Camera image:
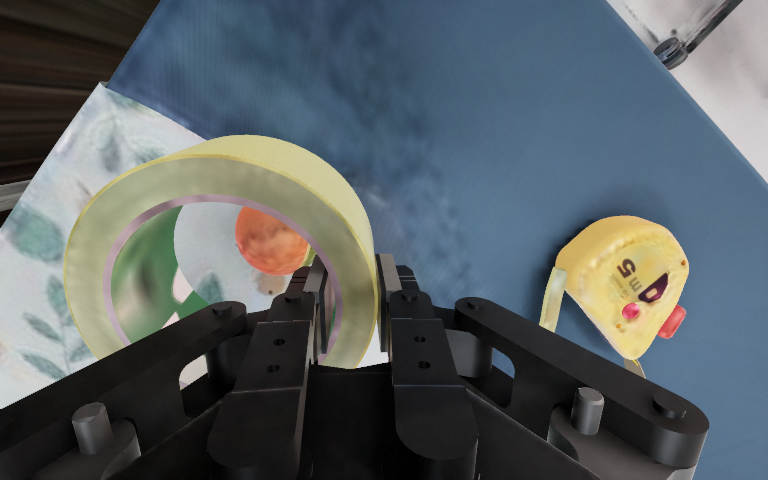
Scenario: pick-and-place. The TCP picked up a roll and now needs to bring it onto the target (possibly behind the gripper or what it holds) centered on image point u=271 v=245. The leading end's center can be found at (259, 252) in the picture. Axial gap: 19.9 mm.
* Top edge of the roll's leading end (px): (245, 134)
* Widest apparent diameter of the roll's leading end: 239 px
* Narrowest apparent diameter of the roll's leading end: 208 px
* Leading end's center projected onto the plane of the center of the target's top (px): (269, 239)
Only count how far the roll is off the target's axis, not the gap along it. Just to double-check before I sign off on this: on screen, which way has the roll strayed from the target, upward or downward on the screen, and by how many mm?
Upward, 3 mm
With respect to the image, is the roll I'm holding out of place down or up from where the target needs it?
up
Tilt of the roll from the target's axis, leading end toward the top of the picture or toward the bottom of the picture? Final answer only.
Up
